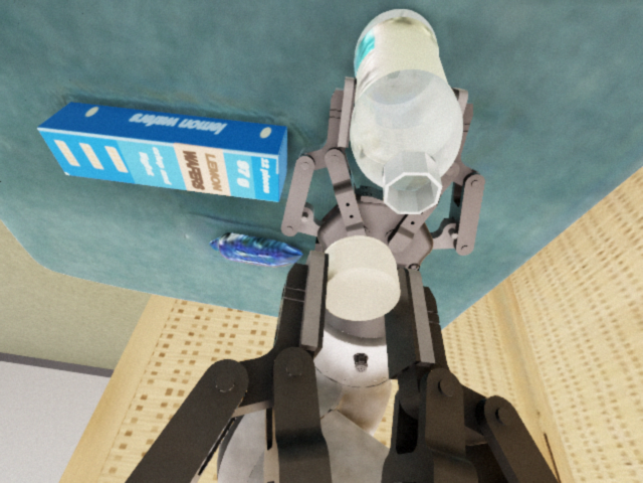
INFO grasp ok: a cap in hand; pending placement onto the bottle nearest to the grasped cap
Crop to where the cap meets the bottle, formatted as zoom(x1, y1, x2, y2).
zoom(220, 70, 470, 320)
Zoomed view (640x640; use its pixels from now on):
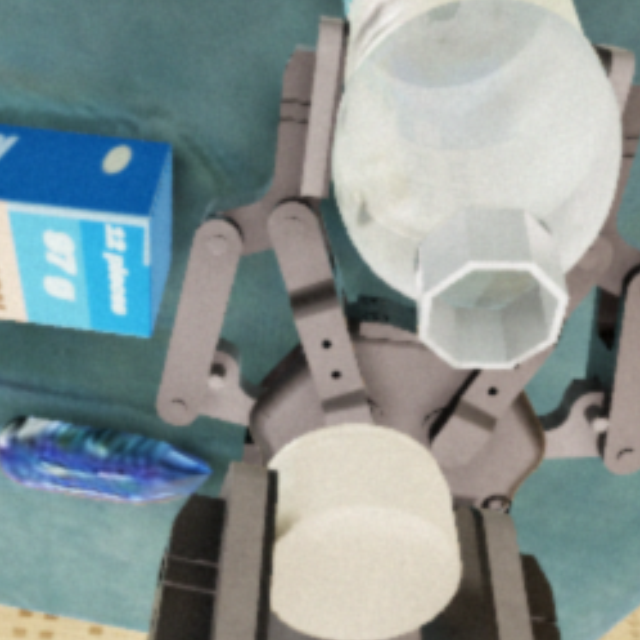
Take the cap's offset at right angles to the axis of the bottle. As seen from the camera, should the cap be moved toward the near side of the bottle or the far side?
near
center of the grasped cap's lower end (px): (350, 493)
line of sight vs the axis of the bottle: 42 degrees
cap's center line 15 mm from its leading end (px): (357, 563)
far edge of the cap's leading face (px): (359, 555)
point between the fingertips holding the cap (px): (353, 551)
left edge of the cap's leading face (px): (259, 503)
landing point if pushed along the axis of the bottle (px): (353, 368)
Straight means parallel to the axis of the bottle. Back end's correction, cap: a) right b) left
b
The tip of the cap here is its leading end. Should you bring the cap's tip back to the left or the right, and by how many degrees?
The right, 6°
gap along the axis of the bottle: 29.2 mm
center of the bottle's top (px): (491, 318)
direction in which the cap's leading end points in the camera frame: [0.01, -0.64, 0.77]
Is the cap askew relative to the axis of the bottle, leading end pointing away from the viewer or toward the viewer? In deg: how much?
away, 9 degrees
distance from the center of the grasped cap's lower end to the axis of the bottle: 26.4 mm
